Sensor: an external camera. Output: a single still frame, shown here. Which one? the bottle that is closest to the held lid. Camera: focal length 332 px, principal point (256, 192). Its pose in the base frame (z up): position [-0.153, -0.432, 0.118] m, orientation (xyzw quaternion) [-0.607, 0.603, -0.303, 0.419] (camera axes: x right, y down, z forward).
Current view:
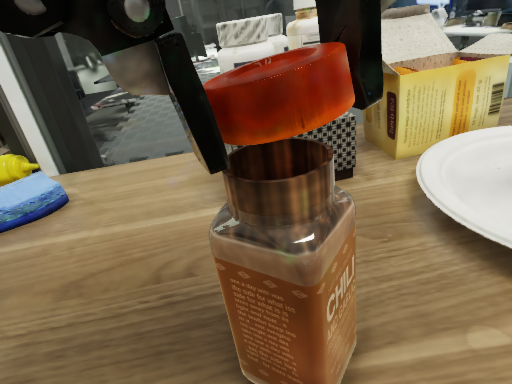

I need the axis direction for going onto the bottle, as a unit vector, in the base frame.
[0.00, 0.00, -1.00]
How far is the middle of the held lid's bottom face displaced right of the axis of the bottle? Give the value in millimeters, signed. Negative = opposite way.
3.9
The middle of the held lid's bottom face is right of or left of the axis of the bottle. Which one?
Right
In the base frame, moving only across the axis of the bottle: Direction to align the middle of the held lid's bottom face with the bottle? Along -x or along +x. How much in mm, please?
-x, 2.9 mm
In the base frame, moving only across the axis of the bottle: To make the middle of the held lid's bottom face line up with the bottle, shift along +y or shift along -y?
+y
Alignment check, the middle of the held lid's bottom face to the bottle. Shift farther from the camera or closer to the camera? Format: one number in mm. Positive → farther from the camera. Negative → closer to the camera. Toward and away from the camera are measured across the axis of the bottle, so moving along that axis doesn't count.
-2.7
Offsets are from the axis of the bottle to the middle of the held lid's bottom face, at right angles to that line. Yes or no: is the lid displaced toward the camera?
No
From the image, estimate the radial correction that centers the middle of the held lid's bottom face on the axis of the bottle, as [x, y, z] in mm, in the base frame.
[-2.9, 3.7, 0.0]
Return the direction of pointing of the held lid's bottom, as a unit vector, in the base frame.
[0.01, -0.14, -0.99]
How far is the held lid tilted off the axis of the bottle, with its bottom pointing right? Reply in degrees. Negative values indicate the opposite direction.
8
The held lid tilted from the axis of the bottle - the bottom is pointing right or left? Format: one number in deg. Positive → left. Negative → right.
-8
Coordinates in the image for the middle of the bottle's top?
(275, 156)
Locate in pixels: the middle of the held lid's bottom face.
(283, 115)
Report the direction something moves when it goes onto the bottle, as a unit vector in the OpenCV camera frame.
[0.14, 0.87, 0.46]
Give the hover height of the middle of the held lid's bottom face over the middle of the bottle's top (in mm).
12.6 mm
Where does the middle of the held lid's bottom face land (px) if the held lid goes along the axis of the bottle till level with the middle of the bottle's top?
(287, 152)
